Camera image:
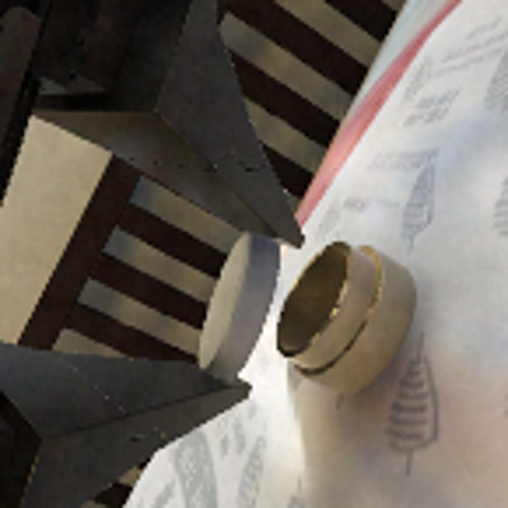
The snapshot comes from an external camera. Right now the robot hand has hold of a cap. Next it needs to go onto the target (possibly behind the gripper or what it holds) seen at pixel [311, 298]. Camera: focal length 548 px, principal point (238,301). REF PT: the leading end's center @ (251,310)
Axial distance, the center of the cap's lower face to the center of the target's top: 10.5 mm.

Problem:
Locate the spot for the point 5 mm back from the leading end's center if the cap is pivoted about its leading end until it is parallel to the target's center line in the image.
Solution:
(235,302)
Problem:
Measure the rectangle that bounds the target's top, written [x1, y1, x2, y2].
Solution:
[275, 240, 352, 358]
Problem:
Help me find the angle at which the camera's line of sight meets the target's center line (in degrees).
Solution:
67 deg
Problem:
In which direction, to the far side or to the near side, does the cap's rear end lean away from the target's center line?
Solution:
Far side
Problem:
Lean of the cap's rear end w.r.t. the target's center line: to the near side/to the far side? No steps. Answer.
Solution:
Far side
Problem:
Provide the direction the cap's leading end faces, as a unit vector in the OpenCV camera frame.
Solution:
[0.93, 0.32, 0.18]
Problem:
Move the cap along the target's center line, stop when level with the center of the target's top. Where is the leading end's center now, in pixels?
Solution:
(284,326)
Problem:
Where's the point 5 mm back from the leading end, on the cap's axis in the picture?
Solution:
(234,304)
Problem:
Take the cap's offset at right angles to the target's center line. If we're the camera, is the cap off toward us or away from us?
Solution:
away from us
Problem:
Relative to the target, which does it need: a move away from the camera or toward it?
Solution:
toward
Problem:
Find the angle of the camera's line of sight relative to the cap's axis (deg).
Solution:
78 deg
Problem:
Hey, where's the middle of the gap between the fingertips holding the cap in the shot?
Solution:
(266,320)
